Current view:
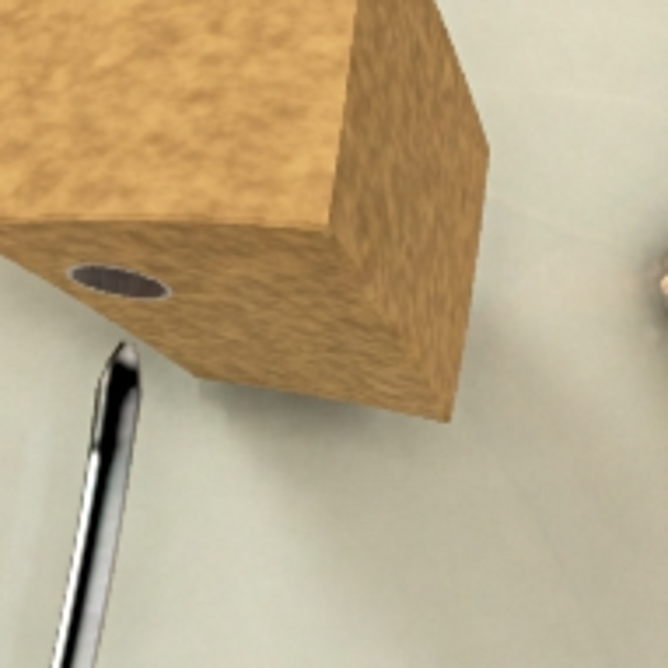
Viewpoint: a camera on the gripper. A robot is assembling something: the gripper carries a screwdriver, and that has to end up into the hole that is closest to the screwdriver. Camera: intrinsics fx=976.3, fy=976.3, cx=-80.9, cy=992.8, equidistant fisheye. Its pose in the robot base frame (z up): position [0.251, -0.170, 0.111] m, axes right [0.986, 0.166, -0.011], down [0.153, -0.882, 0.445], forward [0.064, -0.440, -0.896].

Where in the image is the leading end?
[127, 342]
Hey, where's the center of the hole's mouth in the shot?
[119, 282]
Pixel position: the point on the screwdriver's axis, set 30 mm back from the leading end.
[81, 593]
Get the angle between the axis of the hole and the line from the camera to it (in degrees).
73°
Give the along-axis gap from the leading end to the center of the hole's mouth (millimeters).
7.2 mm
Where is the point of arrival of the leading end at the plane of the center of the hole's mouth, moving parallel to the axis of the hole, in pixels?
[138, 285]
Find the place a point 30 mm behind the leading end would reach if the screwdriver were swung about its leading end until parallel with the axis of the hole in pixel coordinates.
[78, 594]
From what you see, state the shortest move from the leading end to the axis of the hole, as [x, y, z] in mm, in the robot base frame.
[-2.0, 0.0, -0.6]
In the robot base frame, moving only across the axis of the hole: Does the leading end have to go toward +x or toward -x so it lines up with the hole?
-x
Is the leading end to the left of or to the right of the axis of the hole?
Right
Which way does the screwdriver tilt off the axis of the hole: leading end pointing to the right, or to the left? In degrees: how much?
0°
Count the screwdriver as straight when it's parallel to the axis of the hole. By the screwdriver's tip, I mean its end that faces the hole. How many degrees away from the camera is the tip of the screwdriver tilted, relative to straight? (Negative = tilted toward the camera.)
7°
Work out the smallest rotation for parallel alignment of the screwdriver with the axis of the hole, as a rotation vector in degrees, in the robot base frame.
[7, 0, 0]
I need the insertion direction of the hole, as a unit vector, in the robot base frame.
[0.00, 1.00, 0.00]
